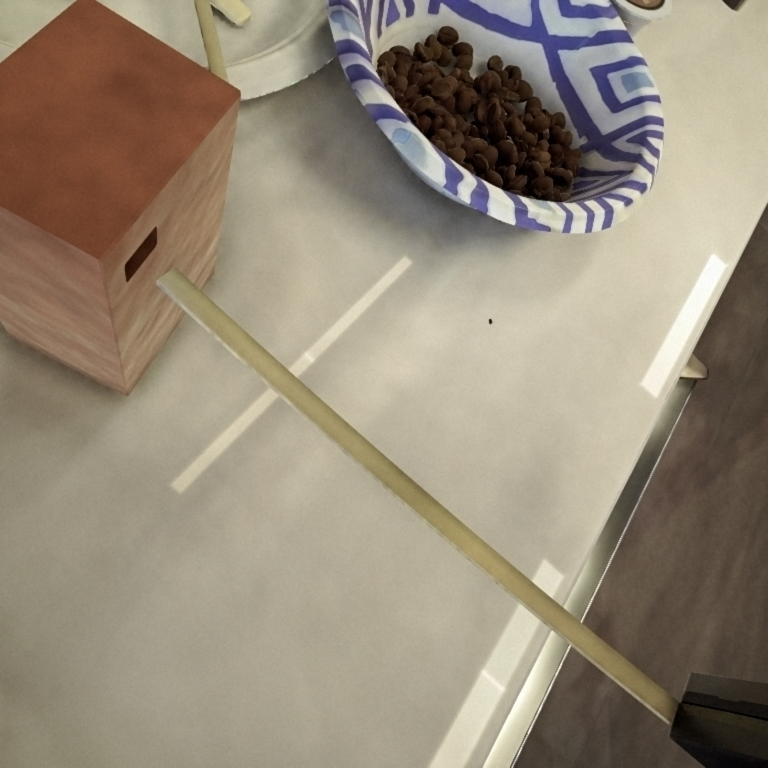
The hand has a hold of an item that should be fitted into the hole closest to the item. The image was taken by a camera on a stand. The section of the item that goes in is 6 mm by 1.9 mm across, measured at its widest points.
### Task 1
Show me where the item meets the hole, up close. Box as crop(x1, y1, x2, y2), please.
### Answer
crop(110, 190, 290, 370)
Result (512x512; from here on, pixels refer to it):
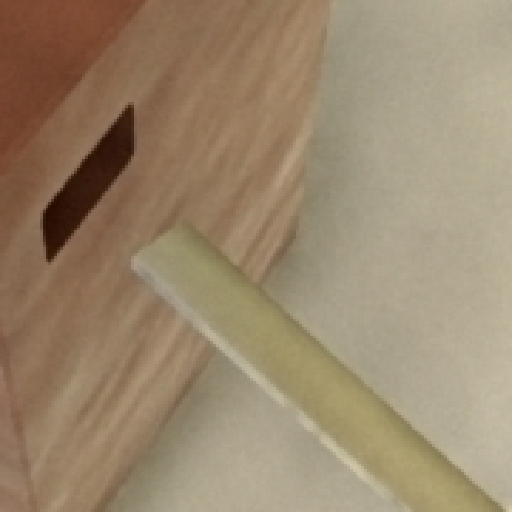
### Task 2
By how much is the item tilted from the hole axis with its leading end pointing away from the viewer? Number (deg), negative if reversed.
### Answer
6
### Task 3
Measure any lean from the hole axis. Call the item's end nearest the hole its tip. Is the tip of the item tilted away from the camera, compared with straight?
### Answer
Yes
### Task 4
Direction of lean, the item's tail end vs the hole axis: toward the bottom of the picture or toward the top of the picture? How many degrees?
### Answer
Down, 11 degrees
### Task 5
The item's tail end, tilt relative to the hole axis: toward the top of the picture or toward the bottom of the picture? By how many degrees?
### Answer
Down, 11 degrees
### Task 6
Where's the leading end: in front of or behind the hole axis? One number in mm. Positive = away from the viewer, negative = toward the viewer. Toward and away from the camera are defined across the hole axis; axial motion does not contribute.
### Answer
1.7
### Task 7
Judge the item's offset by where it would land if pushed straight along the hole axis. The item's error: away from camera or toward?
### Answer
Away from the camera.
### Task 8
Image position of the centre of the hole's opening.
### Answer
[89, 183]
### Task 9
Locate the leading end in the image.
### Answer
[157, 243]
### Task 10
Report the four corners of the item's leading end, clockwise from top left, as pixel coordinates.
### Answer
[130, 257], [183, 215], [182, 228], [130, 270]
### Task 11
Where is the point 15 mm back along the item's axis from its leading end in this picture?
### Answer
[315, 374]
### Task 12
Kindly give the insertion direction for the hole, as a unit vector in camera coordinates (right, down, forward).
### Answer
[-0.86, -0.48, -0.16]
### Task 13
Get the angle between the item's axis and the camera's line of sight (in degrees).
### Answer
70 degrees
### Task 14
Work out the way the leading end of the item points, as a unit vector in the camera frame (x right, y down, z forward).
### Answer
[-0.76, -0.64, -0.06]
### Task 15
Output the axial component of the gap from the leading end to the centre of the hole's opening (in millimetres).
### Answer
5.6 mm
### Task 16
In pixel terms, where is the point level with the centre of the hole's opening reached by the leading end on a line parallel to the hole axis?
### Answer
[86, 204]
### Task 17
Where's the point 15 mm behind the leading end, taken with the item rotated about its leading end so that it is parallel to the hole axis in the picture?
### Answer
[340, 344]
